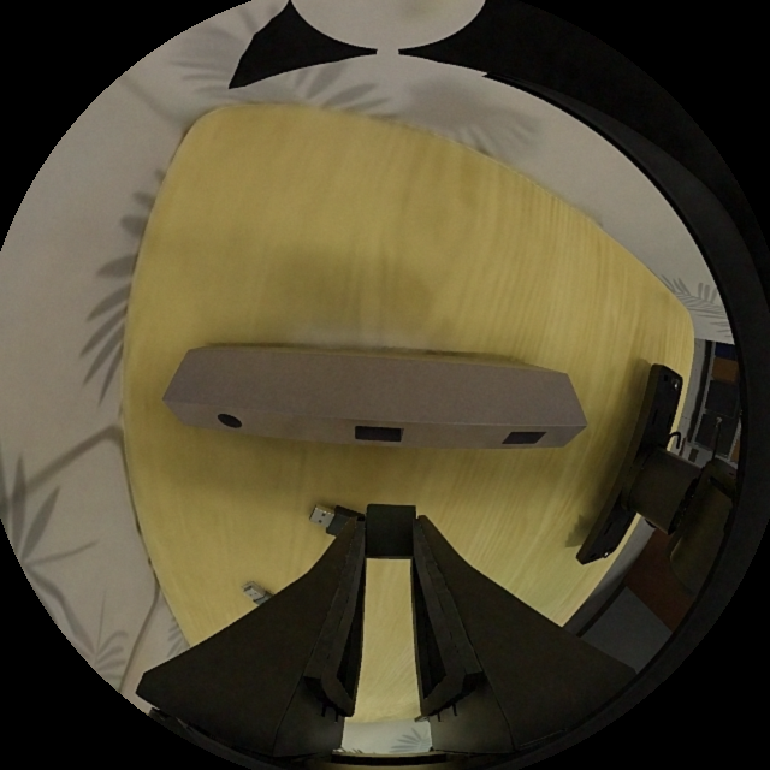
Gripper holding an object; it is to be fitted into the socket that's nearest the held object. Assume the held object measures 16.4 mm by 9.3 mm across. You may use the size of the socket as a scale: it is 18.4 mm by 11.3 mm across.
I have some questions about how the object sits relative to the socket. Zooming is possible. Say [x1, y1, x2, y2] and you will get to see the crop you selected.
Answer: [280, 370, 500, 590]
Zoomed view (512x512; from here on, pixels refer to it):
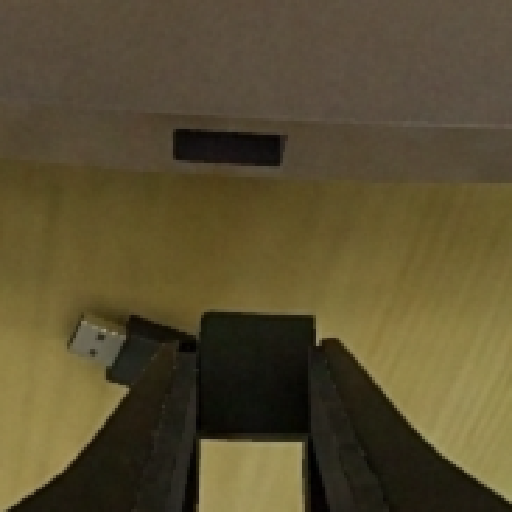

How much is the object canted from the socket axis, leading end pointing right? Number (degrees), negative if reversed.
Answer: -1
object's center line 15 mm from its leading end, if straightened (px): x=251, y=421
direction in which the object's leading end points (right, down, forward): [0.01, -0.74, 0.68]
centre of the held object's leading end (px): x=253, y=321

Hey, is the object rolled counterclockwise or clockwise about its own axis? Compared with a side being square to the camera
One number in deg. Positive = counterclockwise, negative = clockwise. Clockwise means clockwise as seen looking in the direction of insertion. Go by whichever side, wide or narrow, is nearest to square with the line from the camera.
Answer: -10
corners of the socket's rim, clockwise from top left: x=172, y=128, x=288, y=135, x=280, y=166, x=174, y=160
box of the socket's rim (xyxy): [172, 128, 288, 166]
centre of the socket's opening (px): x=228, y=148
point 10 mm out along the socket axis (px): x=226, y=204

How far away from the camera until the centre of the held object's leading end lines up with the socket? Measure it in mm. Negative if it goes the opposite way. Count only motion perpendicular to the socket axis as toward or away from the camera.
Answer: 0

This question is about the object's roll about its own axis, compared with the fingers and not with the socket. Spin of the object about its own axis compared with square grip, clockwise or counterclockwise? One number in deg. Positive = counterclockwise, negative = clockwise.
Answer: -9
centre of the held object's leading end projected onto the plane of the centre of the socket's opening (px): x=256, y=149

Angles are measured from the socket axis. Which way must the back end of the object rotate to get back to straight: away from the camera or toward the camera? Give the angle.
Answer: Away from the camera, 5°
